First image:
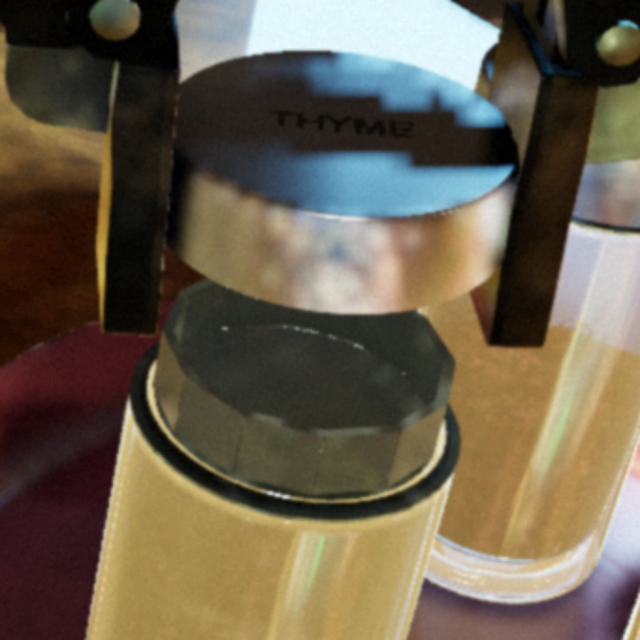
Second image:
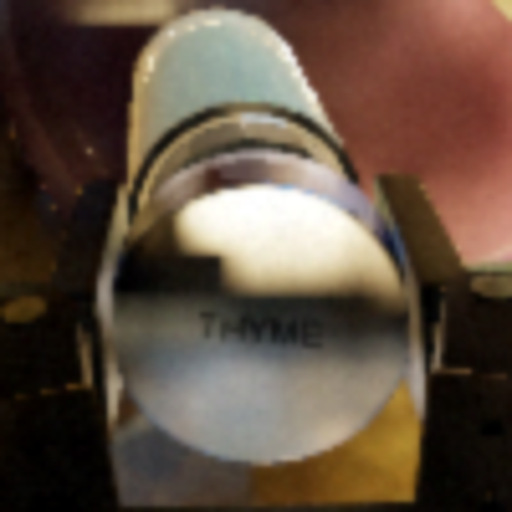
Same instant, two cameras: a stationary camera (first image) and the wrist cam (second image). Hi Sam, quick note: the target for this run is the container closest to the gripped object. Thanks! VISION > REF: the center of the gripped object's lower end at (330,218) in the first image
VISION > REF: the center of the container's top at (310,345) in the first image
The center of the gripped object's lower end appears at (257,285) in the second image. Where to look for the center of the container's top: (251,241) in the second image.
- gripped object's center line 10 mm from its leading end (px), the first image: (338,146)
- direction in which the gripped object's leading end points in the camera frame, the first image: [-0.08, 0.85, 0.53]
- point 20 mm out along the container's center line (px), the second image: (265,301)
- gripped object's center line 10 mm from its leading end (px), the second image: (259,319)
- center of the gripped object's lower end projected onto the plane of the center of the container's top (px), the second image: (246,233)
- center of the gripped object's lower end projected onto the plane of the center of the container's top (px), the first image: (303,337)
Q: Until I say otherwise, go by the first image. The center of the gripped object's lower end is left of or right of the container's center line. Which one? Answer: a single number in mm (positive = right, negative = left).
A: -1.1
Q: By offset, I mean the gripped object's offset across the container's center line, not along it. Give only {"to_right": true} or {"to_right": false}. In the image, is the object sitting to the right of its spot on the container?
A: {"to_right": false}
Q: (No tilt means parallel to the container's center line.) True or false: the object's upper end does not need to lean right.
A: false
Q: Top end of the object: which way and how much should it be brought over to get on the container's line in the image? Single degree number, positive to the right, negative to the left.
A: 5.4°
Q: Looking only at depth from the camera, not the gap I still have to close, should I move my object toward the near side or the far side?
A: Toward the near side.
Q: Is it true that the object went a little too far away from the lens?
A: Yes
